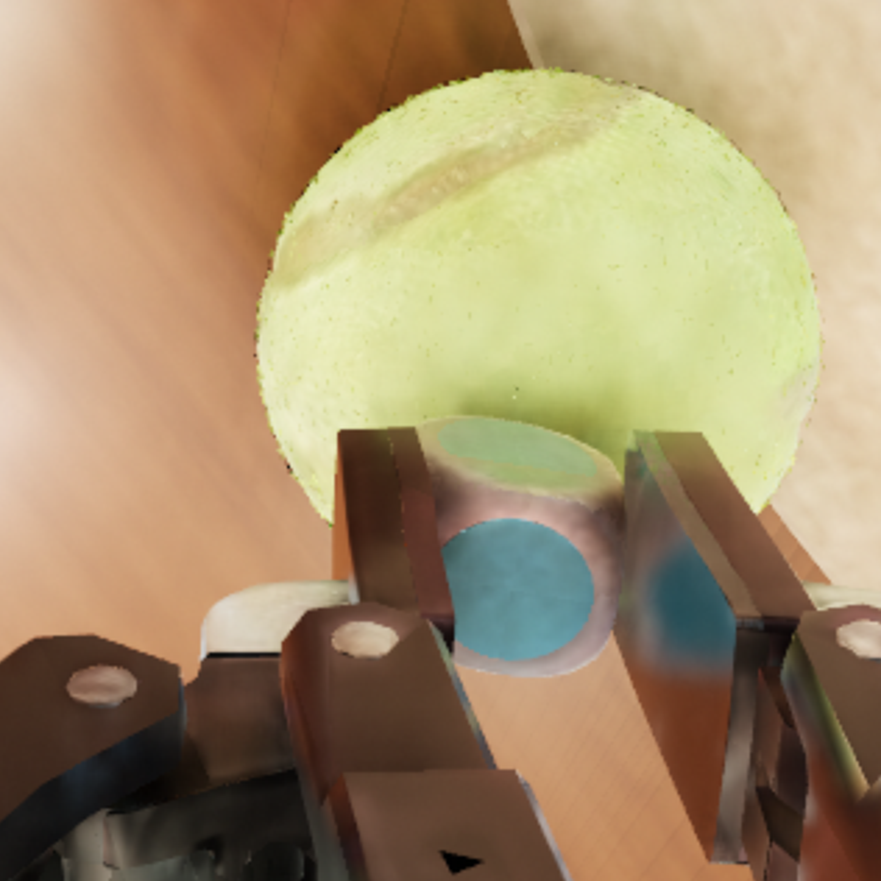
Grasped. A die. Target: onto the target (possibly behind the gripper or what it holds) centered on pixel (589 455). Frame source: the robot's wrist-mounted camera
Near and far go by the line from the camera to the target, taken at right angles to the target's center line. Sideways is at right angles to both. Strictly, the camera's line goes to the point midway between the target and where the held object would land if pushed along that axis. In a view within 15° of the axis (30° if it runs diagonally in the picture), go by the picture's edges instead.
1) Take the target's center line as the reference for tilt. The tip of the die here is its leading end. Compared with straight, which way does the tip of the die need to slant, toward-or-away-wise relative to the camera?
Toward the camera
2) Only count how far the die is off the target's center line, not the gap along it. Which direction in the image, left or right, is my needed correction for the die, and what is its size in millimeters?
Right, 10.9 mm
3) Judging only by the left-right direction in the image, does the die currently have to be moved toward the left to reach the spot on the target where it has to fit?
No
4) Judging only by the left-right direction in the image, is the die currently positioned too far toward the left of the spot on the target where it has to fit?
Yes
